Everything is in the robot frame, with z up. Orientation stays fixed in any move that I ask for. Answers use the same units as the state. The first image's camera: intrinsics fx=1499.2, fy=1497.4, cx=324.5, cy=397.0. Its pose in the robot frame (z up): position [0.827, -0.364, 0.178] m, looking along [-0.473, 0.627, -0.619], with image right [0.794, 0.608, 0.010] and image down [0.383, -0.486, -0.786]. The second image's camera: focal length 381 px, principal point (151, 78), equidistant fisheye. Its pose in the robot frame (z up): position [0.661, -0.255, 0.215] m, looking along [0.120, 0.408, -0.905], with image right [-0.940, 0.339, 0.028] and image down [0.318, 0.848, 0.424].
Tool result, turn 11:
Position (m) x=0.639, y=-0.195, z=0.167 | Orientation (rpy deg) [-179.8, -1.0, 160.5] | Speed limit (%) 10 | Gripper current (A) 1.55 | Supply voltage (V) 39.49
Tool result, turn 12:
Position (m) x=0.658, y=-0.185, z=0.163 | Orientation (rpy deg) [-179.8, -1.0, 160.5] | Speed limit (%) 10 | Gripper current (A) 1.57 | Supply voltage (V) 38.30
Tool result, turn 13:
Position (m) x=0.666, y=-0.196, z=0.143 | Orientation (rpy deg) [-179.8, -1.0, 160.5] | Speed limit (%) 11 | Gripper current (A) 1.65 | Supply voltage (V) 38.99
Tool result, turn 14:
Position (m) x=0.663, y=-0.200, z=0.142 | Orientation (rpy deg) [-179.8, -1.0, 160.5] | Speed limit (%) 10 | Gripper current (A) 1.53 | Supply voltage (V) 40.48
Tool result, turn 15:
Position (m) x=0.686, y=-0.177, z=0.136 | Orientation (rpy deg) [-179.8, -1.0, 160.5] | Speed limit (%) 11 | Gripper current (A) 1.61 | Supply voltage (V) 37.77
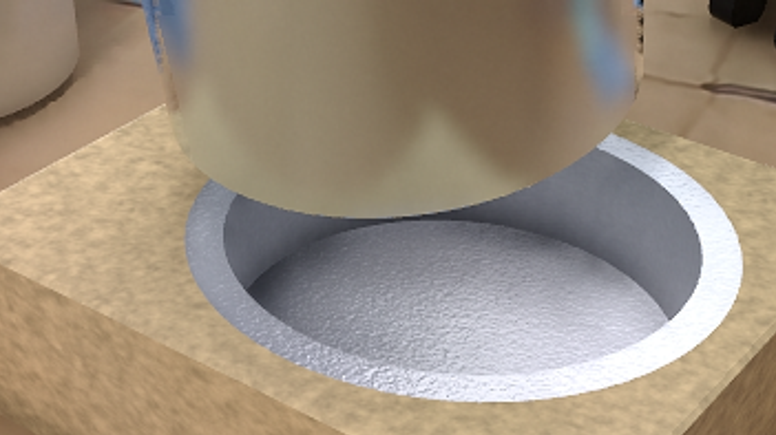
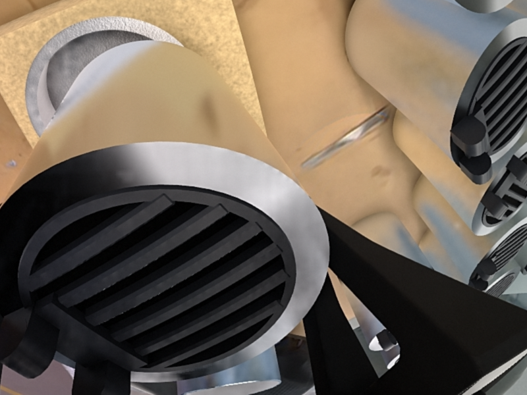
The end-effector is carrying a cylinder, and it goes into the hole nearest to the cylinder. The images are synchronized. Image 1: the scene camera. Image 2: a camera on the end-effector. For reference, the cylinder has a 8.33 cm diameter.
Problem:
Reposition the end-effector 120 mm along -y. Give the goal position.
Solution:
x=0.686, y=-0.297, z=0.136
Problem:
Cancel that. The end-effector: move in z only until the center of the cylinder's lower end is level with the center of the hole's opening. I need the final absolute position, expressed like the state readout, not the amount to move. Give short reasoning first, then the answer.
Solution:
Now at x=0.686, y=-0.177, z=0.136
Move by x=0.000, y=0.000, z=-0.023
x: 0.686 + 0.000 = 0.686
y: -0.177 + 0.000 = -0.177
z: 0.136 - 0.023 = 0.113
So: x=0.686, y=-0.177, z=0.113
